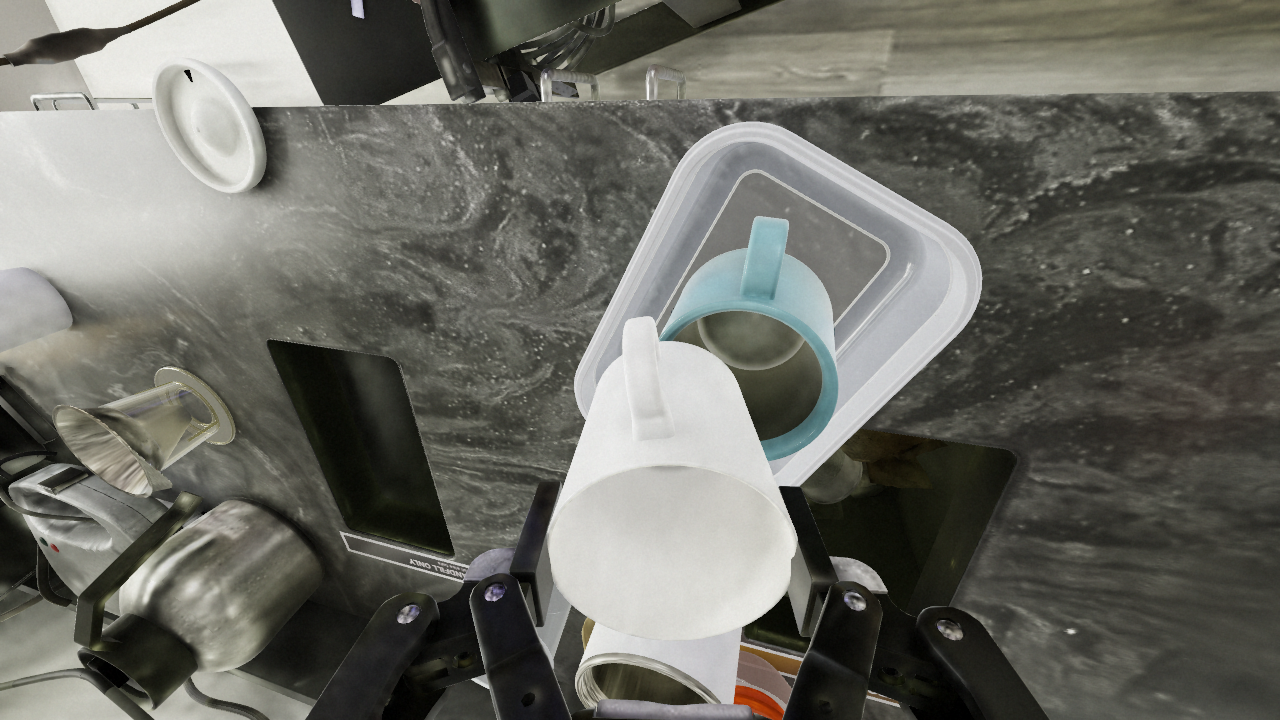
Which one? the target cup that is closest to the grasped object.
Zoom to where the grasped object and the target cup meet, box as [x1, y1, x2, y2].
[500, 200, 1010, 710]
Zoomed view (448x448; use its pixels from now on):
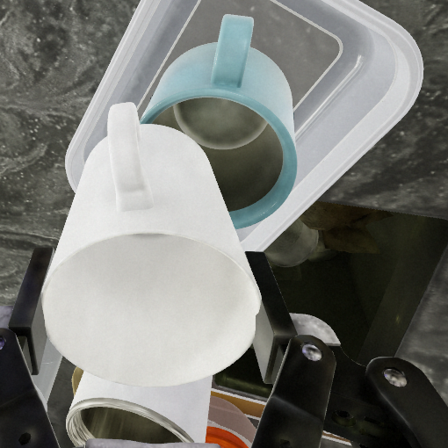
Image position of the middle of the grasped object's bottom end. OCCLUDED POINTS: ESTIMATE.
(147,182)
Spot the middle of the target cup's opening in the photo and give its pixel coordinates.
(208,166)
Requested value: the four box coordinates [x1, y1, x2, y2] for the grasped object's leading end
[82, 123, 212, 233]
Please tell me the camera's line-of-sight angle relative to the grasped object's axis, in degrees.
32.3
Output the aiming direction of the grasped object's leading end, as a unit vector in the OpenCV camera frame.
[0.04, -0.45, 0.89]
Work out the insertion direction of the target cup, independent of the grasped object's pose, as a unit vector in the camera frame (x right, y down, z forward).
[0.28, -0.46, 0.84]
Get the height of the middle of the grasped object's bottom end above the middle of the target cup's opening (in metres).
0.0087
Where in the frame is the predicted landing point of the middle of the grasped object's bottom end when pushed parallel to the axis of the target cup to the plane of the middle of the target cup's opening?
(151,173)
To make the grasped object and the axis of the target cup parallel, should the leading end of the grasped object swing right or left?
right
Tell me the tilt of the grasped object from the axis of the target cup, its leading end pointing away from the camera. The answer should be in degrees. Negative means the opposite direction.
4.9
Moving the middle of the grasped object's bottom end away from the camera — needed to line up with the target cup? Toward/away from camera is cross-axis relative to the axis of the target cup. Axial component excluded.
no
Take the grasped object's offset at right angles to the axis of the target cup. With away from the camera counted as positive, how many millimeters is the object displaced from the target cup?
14.5 mm
